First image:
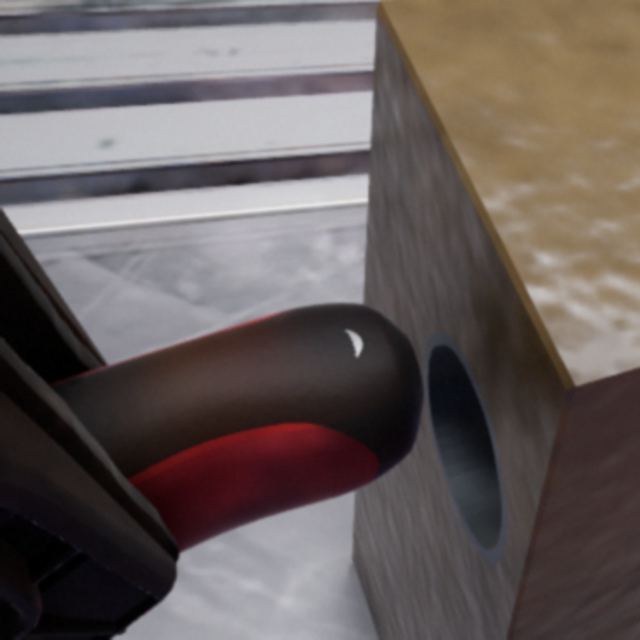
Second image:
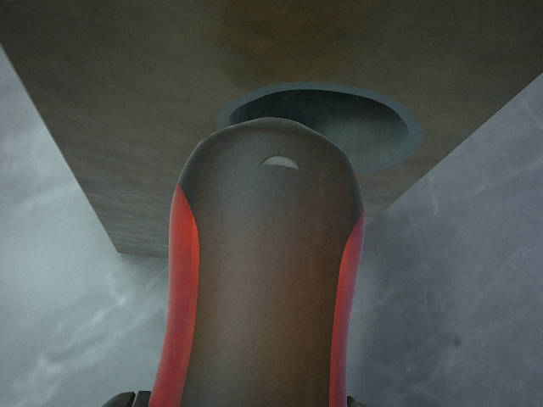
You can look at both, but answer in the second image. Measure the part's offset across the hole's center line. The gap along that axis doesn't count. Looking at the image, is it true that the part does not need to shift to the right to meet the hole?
No
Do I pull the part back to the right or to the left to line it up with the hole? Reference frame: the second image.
right
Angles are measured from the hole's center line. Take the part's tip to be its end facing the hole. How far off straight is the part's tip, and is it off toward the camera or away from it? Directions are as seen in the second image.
6°, toward the camera
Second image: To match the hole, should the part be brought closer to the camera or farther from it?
Farther
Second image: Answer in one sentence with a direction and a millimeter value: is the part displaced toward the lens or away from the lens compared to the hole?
It is displaced 9.1 mm toward the lens.
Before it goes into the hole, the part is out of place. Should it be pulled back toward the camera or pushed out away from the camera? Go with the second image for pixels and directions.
Pushed out
